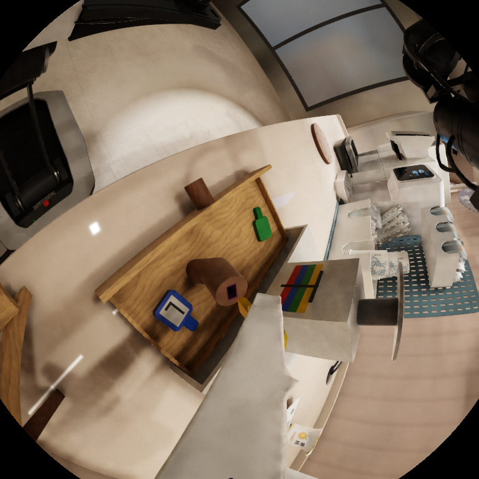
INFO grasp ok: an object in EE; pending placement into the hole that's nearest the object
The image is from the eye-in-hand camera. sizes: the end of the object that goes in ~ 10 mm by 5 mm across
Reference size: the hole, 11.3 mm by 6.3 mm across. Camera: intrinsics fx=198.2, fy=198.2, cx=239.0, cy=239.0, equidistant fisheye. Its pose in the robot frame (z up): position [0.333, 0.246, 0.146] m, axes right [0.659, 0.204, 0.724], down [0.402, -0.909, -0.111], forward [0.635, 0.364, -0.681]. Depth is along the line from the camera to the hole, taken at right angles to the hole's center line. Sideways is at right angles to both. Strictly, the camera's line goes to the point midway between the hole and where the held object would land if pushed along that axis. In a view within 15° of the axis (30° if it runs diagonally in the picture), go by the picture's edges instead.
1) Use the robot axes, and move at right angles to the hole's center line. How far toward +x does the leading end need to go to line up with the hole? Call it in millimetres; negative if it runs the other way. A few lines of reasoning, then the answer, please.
Move to the right ≈ 0.0 mm, along [0.39, 0.77, 0.50]
Move away from the viewer ≈ 6.7 mm, along [0.92, -0.33, -0.21]
x: 0.0 × 0.39 + 6.7 × 0.92 = 6.2 mm
So: 6.2
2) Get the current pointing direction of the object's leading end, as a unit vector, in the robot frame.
[0.01, 0.54, -0.84]
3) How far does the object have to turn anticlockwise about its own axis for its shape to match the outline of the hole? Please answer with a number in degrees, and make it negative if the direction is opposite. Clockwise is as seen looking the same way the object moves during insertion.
-2
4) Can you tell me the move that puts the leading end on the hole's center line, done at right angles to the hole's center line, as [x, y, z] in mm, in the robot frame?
[6.2, -2.3, -1.4]
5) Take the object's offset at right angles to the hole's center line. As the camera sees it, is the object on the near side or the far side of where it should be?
the near side
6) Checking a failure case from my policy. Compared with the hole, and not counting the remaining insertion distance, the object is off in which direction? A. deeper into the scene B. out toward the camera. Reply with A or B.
B
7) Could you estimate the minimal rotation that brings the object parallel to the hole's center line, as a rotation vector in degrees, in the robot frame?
[0, 0, 0]
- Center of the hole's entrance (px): (232, 292)
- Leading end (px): (240, 302)
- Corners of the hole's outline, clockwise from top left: (226, 287), (235, 284), (236, 296), (228, 299)
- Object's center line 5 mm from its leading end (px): (244, 307)
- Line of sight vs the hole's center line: 49°
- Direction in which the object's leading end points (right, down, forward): [-0.50, -0.39, 0.78]
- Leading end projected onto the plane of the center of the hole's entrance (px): (227, 286)
